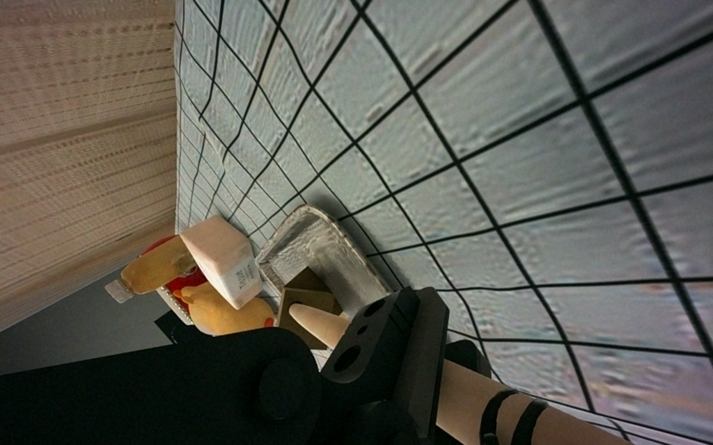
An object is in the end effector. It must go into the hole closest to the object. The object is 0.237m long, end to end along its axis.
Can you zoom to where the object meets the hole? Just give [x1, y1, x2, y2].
[250, 250, 350, 350]
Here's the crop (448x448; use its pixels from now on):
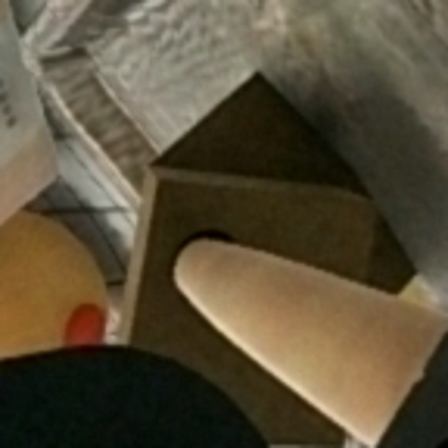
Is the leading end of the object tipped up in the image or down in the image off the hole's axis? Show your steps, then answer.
Leading end at [203, 268]
50 mm back along its center line: [251, 294]
If it were straight, that would be at [231, 311]
The difference has a component of 15.9 px up in the image
At about 6.44 px/mm, that's 15.9 / 6.44 = 2.5 mm
Its rear end leans asin(2.5 / 50) = 3° that way, so its leading end points down in the image
Final answer: Down
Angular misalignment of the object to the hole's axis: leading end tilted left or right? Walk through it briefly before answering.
Leading end at [203, 268]
50 mm back along its center line: [251, 294]
If it were straight, that would be at [231, 311]
The difference has a component of 19.2 px right
At about 6.17 px/mm, that's 19.2 / 6.17 = 3.1 mm
Its rear end leans asin(3.1 / 50) = 4° that way, so its leading end points left
Final answer: Left
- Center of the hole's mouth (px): [210, 267]
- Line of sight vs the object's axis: 10 degrees
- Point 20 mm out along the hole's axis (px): [220, 282]
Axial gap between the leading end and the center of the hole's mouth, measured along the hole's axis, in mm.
Unclear from nearly end-on: about 0 to 26 mm. A side view would help.
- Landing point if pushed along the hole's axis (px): [202, 266]
